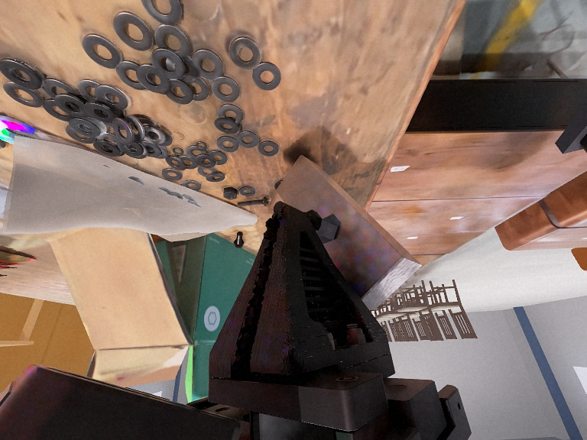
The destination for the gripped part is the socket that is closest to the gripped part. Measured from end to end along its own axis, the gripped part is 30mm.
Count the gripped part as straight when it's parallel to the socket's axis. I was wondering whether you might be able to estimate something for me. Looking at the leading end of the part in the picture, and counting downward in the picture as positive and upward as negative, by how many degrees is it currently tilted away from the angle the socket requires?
+2.0°
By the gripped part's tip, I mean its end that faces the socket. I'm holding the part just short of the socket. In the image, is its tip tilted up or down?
Down
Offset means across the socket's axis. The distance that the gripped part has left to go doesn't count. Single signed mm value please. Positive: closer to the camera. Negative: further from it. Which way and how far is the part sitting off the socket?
-2.0
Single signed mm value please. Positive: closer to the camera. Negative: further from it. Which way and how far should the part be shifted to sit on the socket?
2.0
